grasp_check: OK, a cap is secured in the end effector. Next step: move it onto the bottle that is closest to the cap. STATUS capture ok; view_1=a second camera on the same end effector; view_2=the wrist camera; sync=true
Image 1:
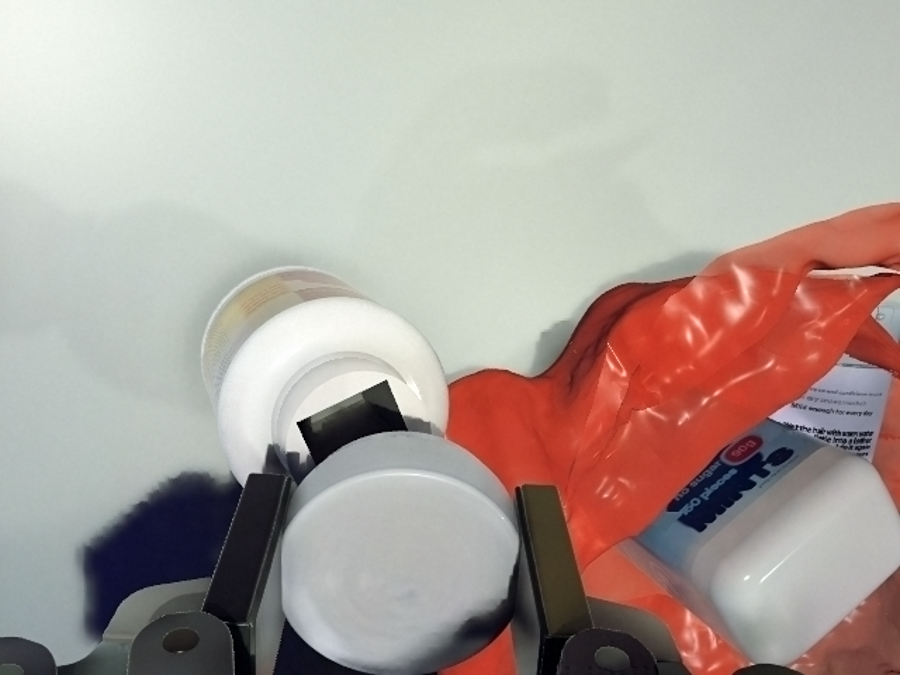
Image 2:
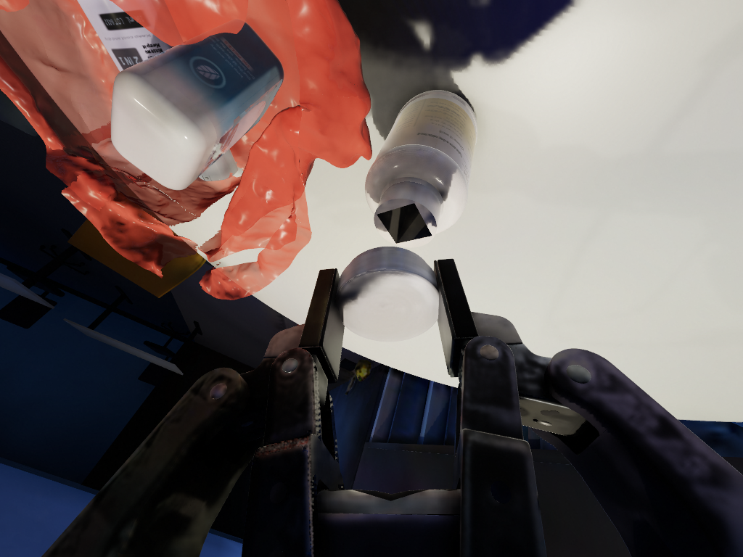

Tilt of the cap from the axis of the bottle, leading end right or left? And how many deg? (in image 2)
12° left

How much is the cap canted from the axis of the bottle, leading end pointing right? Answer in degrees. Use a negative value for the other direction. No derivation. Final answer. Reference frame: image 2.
-12

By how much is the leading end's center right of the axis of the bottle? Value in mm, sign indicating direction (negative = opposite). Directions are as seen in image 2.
+0.9

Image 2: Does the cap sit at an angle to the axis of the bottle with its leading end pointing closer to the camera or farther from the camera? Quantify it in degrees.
16° farther

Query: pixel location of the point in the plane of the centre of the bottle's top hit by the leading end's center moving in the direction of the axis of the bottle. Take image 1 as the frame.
(352, 453)

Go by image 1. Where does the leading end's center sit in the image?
(401, 523)

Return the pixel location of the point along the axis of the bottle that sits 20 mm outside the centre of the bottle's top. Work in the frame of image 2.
(394, 254)

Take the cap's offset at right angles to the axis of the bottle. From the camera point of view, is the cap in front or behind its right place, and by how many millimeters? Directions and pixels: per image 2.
In front, 2.6 mm

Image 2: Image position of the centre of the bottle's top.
(404, 225)

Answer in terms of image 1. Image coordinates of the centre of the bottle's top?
(360, 443)

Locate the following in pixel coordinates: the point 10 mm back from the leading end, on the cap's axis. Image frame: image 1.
(401, 558)

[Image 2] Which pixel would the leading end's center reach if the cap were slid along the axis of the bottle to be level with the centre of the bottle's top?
(407, 222)

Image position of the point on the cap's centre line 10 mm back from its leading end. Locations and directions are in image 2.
(387, 299)

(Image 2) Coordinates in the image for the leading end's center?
(387, 282)

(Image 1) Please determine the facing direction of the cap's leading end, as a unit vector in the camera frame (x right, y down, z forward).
[-0.04, -0.38, 0.92]

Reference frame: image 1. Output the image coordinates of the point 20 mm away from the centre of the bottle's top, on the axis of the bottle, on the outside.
(385, 475)

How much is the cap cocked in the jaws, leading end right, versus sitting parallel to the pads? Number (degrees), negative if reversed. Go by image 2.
+1
